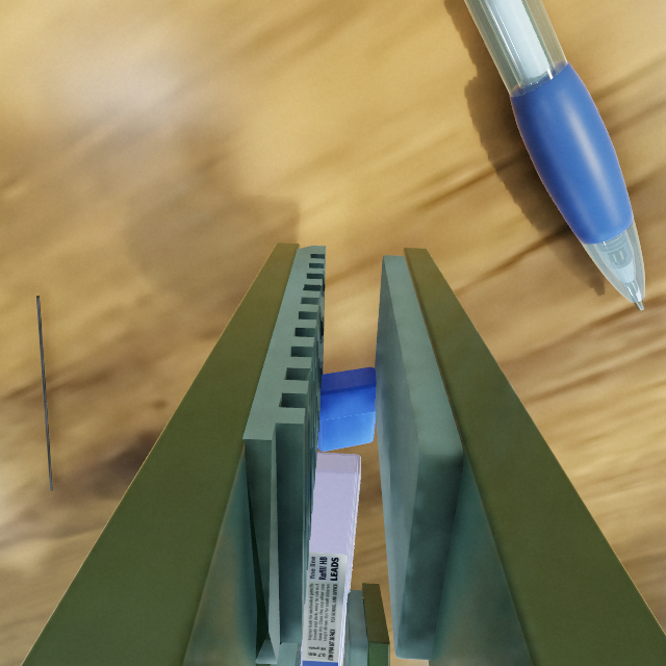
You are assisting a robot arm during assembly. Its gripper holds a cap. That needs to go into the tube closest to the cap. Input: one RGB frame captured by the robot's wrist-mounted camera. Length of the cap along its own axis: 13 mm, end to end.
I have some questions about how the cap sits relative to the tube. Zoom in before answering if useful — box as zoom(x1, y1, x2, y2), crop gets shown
zoom(270, 340, 450, 520)
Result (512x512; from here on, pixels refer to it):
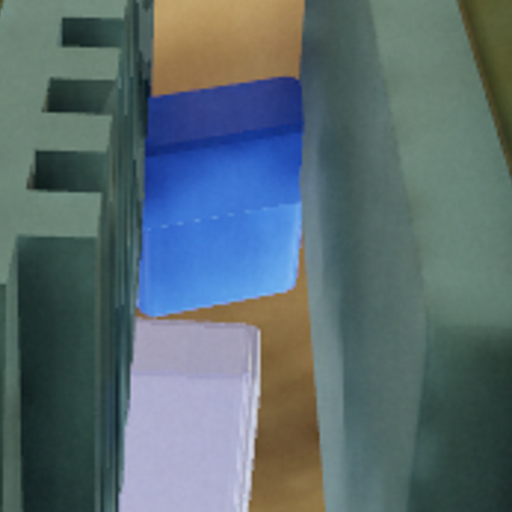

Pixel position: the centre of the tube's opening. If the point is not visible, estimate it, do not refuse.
(172, 348)

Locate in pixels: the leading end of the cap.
(212, 286)

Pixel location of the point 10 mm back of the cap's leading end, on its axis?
(219, 149)

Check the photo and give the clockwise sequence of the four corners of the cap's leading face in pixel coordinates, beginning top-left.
(126, 279), (278, 251), (298, 292), (142, 322)

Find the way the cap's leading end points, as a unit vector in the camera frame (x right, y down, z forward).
[-0.03, 0.84, 0.54]

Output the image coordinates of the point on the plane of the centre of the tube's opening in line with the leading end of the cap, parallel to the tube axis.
(208, 356)

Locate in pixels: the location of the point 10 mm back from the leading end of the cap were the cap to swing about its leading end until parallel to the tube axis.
(220, 151)

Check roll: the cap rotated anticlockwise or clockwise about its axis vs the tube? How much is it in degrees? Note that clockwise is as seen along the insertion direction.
Anticlockwise, 18 degrees

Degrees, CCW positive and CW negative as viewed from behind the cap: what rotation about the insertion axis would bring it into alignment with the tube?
-18°

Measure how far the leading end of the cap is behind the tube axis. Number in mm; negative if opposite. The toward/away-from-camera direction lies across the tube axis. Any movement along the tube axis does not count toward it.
-0.5

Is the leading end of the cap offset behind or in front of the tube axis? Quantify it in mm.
In front, 0.5 mm

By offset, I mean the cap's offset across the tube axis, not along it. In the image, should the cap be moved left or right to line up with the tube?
Left
